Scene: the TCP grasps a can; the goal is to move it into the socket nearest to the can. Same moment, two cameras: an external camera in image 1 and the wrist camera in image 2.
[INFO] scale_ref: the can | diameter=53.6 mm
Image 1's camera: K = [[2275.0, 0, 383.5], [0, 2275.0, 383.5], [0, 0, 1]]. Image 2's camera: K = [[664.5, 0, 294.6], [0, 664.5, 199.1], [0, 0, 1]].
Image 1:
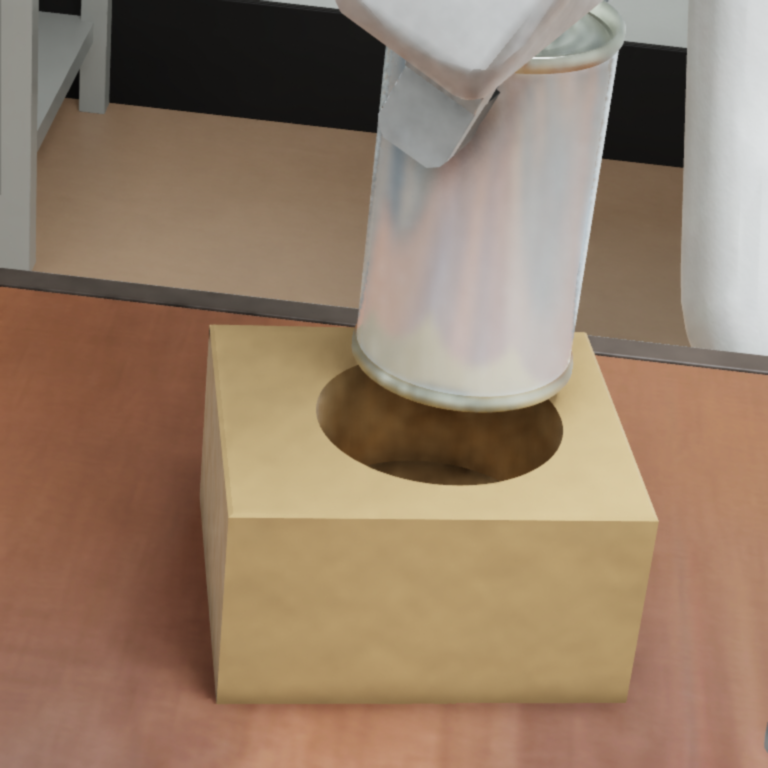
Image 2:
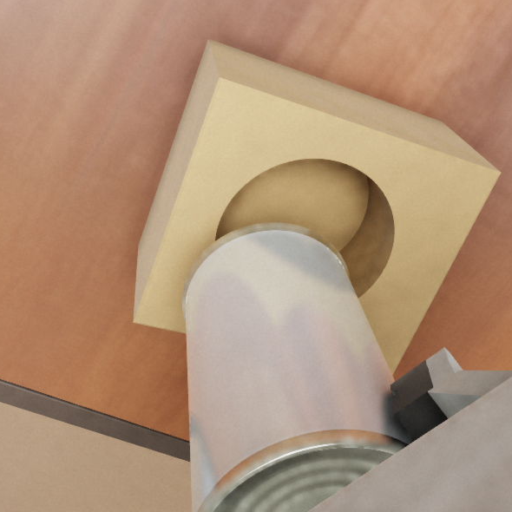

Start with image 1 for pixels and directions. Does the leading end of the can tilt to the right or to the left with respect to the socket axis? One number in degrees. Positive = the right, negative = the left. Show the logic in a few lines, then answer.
Leading end at (461, 356)
50 mm back along its center line: (486, 168)
If it were straight, that would be at (484, 169)
The difference has a component of 1.5 px to the right
At about 4.34 px/mm, that's 1.5 / 4.34 = 0.3 mm
Its rear end leans asin(0.3 / 50) = 0° that way
Answer: 0
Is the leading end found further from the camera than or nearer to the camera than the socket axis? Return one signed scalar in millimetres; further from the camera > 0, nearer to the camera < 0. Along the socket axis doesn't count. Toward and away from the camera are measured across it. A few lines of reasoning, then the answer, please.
Image 1: leading end at (461, 356), socket at (439, 417)
Image 2: leading end at (267, 296), socket at (306, 243)
Let g be the gap along the axis, d the offset away from image 1's camera, and s the offset to the right in image 1
s ≈ 3.5 mm
In image 1 it looks 15.1 mm out along the axis: 0.86 g + 0.52 d = 15.1
In image 2 it looks -17.7 mm across the axis (right is positive): -0.79 d - 0.61 s = -17.7
Solving: g = 5.6 mm, d = 19.7 mm
Answer: 19.7
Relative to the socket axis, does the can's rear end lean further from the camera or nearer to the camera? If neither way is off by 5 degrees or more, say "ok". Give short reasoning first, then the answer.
If it were straight, the can would be seen about 61° from end-on
It's seen about 61° from end-on
Its rear end leans 61 - 61 = 0°
Answer: ok
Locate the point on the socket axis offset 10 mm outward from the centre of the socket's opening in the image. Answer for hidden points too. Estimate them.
(444, 380)
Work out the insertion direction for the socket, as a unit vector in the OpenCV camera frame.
[-0.09, 0.86, 0.51]
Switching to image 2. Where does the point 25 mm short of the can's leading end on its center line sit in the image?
(279, 345)
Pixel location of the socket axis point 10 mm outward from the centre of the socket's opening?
(312, 259)
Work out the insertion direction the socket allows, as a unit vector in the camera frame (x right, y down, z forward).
[-0.18, -0.42, 0.89]
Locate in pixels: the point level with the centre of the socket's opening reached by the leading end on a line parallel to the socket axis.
(265, 286)
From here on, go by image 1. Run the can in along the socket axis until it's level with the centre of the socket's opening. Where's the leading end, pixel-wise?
(459, 377)
